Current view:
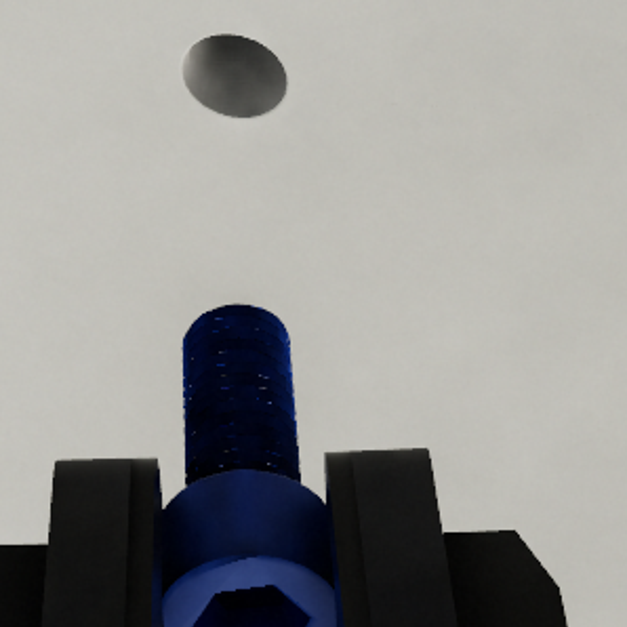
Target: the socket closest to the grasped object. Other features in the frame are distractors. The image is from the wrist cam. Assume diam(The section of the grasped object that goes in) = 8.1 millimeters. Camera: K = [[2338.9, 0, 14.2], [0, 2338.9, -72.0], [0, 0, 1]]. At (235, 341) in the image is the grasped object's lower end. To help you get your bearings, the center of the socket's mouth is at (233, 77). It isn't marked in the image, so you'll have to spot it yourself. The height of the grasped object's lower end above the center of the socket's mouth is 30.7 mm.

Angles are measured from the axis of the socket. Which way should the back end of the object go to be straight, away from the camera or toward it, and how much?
Away from the camera, 8 degrees.
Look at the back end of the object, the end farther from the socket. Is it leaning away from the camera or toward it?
Toward it
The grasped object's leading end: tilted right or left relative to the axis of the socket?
Left
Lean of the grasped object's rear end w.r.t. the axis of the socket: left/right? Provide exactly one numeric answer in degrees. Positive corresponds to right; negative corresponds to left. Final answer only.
11
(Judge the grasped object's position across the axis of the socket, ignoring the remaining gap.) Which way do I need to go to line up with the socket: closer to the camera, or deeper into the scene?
Deeper into the scene.
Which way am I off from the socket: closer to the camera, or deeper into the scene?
Closer to the camera.
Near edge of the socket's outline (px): (244, 38)
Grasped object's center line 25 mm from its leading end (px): (248, 590)
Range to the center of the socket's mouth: 20.3 cm
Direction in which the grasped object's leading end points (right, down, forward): [0.05, -0.51, 0.86]
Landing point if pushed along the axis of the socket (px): (302, 85)
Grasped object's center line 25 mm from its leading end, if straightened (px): (166, 607)
